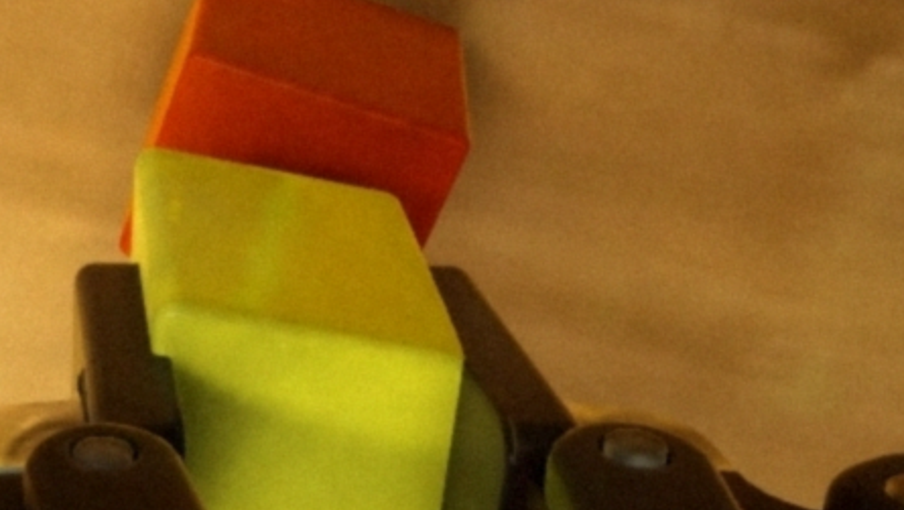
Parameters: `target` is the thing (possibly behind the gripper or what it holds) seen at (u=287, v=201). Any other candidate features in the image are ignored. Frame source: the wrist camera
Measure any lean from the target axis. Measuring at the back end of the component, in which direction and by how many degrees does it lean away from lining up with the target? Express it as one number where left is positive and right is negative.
-10.1°
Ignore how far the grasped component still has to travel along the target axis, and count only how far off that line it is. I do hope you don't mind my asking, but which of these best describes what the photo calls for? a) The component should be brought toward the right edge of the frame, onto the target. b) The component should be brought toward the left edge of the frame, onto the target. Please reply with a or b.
a
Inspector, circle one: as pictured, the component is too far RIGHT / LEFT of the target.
Left
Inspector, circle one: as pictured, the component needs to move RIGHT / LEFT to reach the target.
Right
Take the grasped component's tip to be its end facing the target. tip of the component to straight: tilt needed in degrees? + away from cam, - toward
-2.9°
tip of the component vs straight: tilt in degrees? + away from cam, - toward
+2.9°
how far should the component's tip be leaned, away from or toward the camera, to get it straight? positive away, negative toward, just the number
-2.9°
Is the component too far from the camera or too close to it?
Too far from the camera, by 3 mm.
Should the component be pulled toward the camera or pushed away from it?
pulled
